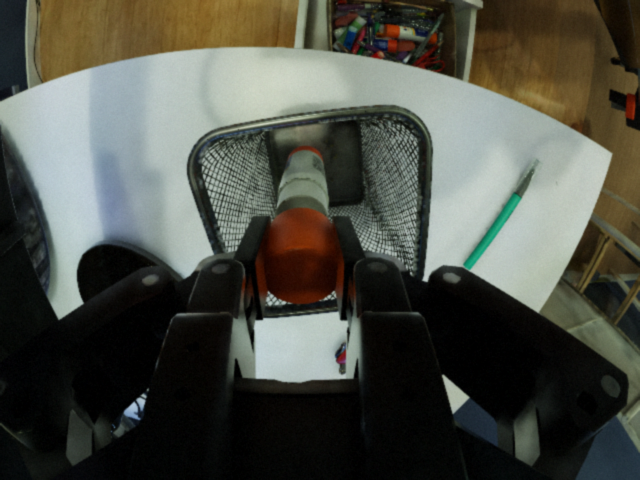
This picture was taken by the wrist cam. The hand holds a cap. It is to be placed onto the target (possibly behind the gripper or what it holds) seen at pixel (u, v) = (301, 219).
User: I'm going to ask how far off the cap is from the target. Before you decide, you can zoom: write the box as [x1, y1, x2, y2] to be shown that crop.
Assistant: [240, 150, 390, 300]
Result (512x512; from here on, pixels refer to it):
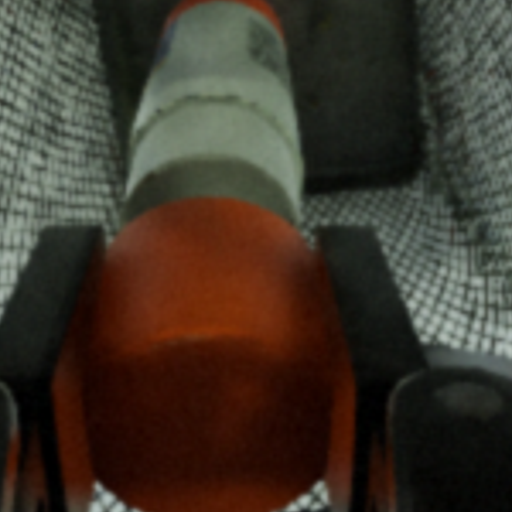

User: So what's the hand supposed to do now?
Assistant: Swing the cap's back end 5 degrees nearer to the camera, pivoting on its leading end. Move the cap 0.6 mm to the left and 1.6 mm nearer to the camera. Then guide it straight on.

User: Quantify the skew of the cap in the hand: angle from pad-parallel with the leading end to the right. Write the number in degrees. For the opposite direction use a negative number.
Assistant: 0

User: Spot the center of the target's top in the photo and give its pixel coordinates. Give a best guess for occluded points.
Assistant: (208, 238)

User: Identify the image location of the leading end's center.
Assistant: (209, 295)

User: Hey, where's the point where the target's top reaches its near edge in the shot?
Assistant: (214, 152)

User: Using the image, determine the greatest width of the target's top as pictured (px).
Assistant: 184 px

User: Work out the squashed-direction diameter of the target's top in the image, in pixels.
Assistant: 161 px

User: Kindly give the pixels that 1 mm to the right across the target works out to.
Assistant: 7.7

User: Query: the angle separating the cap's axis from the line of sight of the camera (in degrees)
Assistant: 35 degrees

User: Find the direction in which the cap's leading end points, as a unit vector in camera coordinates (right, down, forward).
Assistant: [-0.04, -0.59, 0.81]

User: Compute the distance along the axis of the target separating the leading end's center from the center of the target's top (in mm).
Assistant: 11.8 mm

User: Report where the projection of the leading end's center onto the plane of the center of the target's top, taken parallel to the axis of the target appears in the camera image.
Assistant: (212, 250)
